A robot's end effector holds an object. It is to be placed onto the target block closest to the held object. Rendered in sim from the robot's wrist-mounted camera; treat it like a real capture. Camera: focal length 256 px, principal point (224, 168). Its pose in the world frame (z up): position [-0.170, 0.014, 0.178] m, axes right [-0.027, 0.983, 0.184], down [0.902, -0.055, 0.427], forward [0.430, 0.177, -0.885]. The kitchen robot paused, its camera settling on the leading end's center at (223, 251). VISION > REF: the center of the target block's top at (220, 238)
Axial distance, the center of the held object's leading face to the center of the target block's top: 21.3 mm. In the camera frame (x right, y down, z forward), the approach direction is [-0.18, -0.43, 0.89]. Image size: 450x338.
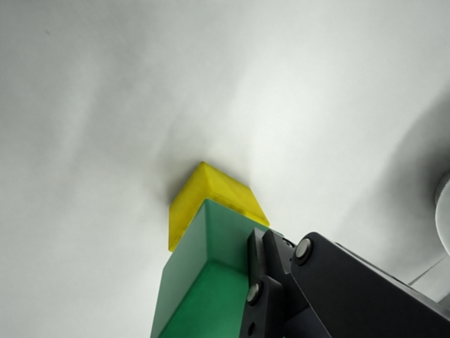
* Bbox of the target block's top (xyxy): [167, 193, 271, 275]
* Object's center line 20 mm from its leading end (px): (227, 277)
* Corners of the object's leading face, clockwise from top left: (205, 195), (284, 233), (237, 298), (162, 268)
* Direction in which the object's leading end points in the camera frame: [-0.10, -0.32, 0.94]
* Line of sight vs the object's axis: 37 degrees
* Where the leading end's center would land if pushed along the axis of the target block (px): (217, 227)
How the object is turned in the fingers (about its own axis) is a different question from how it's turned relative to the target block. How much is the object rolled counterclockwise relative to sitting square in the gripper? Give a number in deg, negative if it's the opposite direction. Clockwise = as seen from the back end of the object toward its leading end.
1
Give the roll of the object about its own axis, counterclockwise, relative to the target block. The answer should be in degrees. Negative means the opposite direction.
5
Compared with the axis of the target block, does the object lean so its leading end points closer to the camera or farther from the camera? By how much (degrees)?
8 degrees farther
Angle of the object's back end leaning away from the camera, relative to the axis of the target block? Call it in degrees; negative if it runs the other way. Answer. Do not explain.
-8
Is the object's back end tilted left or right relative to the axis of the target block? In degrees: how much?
4 degrees left
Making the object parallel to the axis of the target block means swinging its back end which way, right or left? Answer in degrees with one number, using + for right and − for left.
4
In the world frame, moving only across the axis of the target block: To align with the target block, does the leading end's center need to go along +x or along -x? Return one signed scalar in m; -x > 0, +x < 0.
-0.009
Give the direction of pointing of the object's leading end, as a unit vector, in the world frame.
[0.12, 0.09, -0.99]
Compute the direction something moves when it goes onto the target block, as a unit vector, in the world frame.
[0.00, 0.00, -1.00]
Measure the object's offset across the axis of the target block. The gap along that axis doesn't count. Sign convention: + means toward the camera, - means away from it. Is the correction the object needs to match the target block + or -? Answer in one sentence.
The correction is -.
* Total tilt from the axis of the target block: 8 degrees
